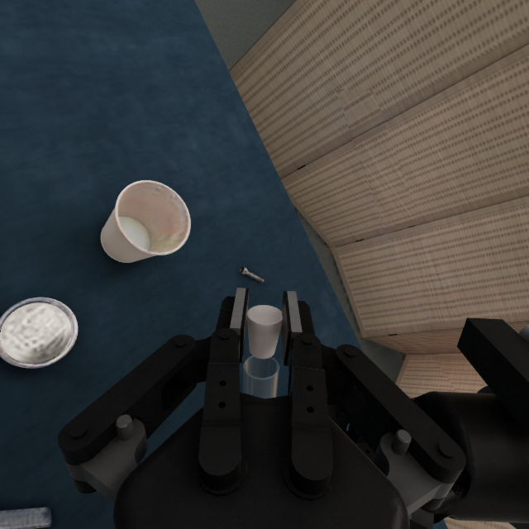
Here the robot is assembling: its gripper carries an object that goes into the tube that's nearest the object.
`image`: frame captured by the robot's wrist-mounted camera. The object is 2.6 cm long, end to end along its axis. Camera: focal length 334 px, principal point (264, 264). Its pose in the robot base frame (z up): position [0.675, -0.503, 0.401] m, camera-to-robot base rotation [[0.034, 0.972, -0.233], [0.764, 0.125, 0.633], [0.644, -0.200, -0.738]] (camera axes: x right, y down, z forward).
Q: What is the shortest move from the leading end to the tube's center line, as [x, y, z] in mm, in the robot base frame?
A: [4.1, -3.5, 3.7]
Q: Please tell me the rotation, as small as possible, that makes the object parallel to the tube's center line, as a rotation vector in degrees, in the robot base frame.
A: [1, 0, 1]
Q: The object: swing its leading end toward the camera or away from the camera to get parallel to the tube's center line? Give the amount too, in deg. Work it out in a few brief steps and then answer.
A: If it were straight, the object would be seen about 50° from end-on
It's seen about 52° from end-on
Its back end leans 52 - 50 = 2° away from the camera, so its leading end points toward the camera
=> Away, 2°
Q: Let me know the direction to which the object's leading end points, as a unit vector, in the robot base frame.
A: [0.79, 0.31, -0.53]
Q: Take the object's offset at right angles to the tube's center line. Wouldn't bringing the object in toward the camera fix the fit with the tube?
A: Yes
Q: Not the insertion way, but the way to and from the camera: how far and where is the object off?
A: 6.6 mm too far from the camera
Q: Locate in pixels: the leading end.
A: (262, 351)
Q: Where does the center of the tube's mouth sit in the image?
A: (261, 365)
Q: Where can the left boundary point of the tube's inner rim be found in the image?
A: (245, 364)
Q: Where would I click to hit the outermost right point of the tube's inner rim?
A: (277, 366)
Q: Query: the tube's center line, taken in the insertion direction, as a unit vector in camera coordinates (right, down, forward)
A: [-0.05, 0.90, 0.42]
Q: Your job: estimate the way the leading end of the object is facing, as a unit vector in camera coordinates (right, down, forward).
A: [-0.07, 0.91, 0.41]
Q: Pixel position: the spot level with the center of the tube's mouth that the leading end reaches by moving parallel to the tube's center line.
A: (261, 358)
